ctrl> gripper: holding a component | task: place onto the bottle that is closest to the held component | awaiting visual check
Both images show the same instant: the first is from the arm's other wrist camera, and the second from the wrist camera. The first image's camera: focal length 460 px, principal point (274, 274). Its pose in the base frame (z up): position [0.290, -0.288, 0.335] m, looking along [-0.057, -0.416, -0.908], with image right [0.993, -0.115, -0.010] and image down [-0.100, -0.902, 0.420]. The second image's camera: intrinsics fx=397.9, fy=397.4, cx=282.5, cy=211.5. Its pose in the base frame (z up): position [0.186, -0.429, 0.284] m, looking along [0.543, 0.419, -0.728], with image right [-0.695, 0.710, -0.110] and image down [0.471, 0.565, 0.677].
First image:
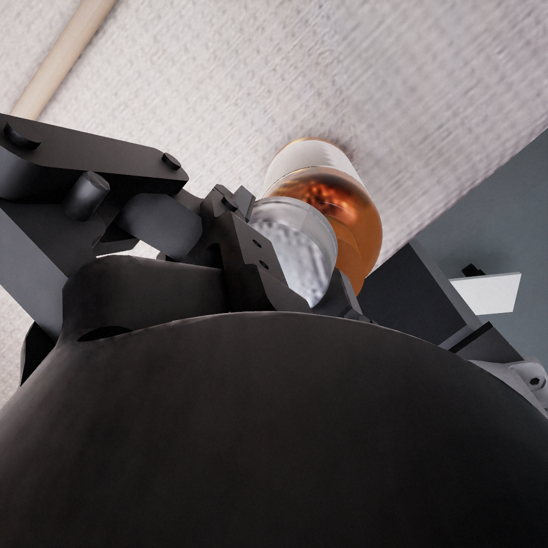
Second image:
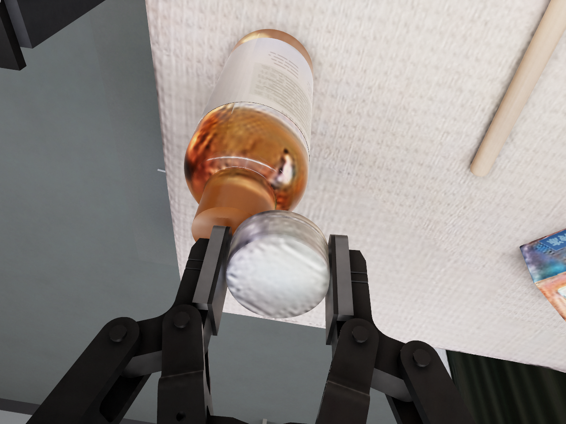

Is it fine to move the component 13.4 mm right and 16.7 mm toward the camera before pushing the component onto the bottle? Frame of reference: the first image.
No. That move goes the wrong way. Tilt the component's back end 12° right and 7° toward the camera, pivoting on its leading end. Move the component 13.4 mm right and 16.7 mm away from the camera. Then guide it straight on.
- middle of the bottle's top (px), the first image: (321, 276)
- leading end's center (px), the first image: (283, 246)
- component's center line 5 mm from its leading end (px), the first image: (280, 253)
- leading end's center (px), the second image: (279, 252)
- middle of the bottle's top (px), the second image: (230, 236)
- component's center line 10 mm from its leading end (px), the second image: (277, 266)
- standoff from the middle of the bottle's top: 5.1 mm
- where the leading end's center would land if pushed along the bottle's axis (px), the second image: (280, 243)
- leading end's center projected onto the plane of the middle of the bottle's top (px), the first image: (282, 241)
